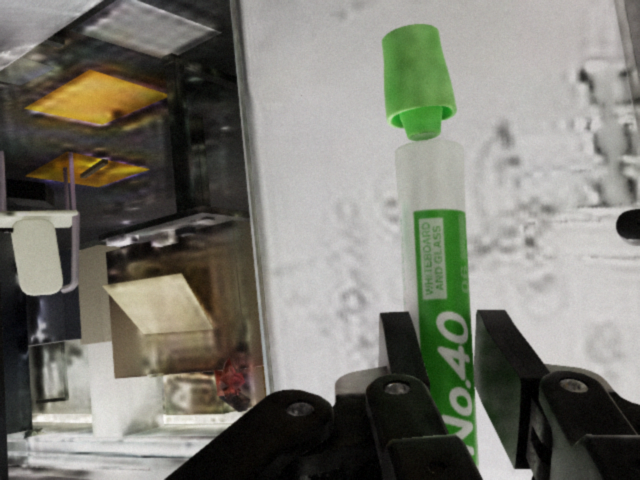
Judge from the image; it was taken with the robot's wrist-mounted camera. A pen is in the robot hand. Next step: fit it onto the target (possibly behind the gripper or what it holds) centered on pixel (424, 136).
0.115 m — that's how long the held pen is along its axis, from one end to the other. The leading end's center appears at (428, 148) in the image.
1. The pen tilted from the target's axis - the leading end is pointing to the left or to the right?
right

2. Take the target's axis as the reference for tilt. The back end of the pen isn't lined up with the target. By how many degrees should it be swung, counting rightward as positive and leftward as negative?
+5°

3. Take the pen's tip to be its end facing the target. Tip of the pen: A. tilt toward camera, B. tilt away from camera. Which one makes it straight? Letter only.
A

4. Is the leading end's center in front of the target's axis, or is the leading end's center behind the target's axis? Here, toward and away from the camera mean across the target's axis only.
behind

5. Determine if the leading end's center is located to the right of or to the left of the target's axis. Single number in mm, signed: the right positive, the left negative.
1

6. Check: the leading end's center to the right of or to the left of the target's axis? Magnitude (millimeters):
right, 1 mm

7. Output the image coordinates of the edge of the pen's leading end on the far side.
(429, 158)

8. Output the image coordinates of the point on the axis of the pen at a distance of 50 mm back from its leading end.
(438, 336)

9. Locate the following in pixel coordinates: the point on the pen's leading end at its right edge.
(463, 146)

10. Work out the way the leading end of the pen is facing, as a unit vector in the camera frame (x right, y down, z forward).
[-0.02, -0.99, 0.15]

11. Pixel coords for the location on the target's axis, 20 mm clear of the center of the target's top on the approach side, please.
(434, 210)

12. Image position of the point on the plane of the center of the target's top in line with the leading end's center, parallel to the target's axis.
(427, 138)

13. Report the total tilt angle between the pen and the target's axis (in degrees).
5°
